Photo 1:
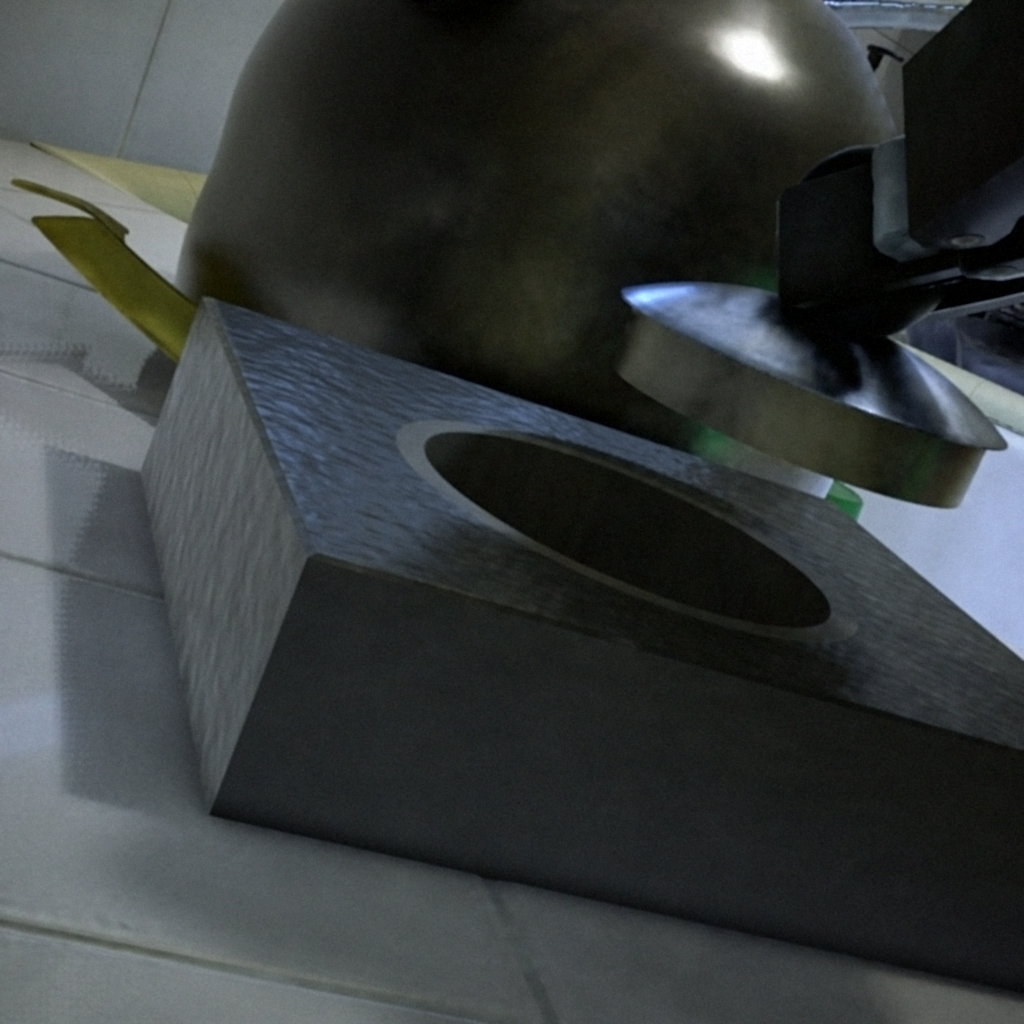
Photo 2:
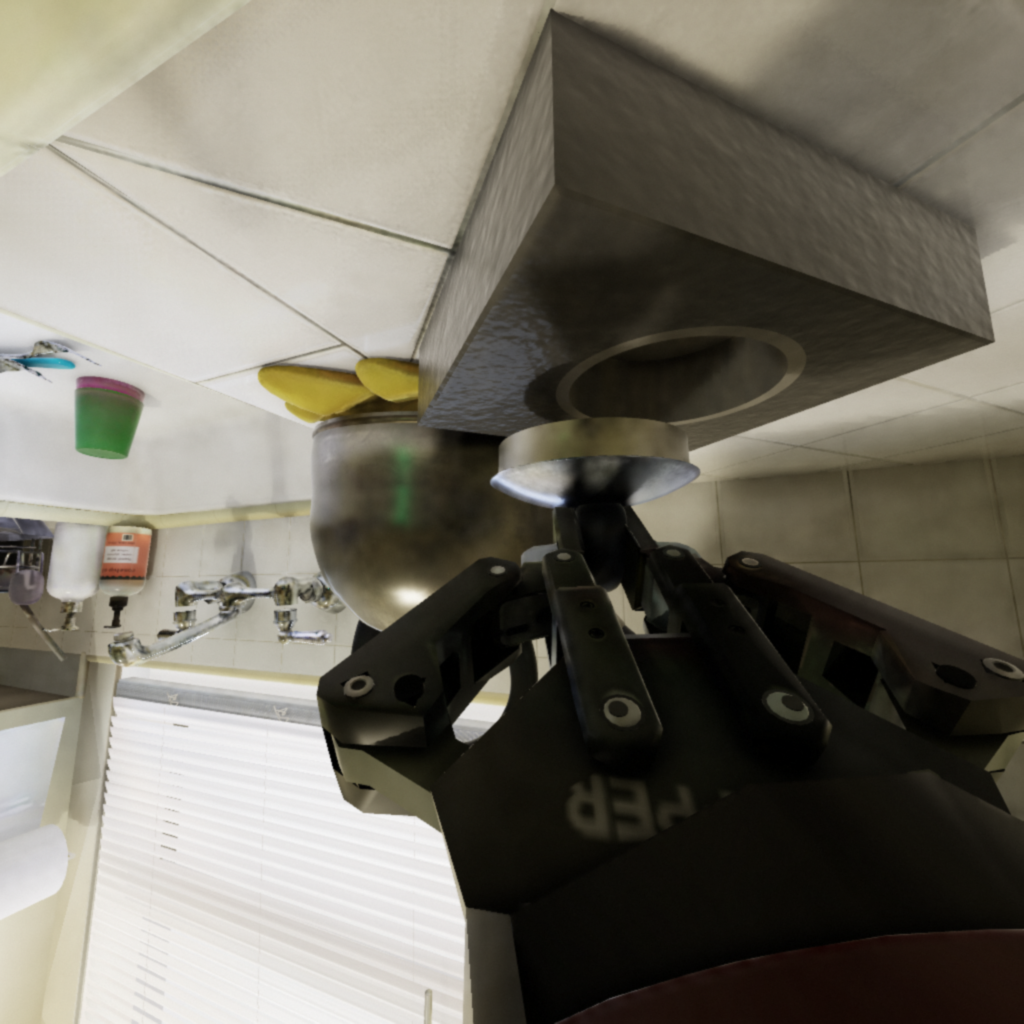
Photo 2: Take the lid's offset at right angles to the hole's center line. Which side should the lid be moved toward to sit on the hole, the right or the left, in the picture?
right
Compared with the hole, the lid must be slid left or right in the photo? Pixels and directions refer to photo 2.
Right
